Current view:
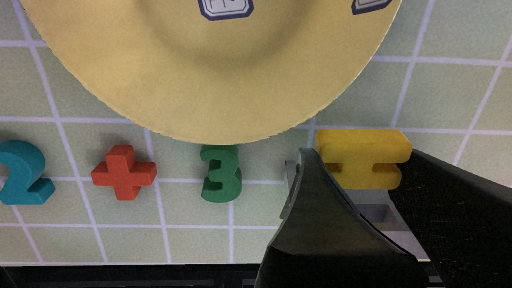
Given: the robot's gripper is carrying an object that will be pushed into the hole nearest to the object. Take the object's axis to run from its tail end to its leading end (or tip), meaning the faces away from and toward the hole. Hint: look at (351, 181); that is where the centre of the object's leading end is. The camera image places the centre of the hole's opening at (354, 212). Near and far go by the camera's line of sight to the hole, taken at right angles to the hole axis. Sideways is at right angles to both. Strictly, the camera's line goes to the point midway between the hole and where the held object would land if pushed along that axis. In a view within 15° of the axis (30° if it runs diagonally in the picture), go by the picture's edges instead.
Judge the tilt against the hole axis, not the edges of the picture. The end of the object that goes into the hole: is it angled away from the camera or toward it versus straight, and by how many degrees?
Away from the camera, 4°
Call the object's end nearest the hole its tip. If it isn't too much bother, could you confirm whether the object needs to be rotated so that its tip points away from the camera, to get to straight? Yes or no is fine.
No
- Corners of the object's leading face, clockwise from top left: (310, 172), (386, 173), (397, 190), (314, 189)
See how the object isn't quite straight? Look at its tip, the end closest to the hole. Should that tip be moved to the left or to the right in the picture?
Right
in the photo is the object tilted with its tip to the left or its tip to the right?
left
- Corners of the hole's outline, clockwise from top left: (313, 203), (387, 204), (399, 222), (318, 222)
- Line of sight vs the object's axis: 51°
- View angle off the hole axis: 50°
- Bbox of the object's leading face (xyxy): [310, 172, 397, 190]
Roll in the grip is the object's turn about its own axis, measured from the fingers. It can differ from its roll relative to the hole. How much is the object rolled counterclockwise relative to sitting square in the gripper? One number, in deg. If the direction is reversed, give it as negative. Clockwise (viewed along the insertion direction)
-3
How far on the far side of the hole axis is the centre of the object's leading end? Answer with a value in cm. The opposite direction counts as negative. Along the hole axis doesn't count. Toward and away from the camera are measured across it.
-0.26
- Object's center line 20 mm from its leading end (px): (361, 141)
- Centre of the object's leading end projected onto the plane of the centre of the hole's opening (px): (345, 214)
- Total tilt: 5°
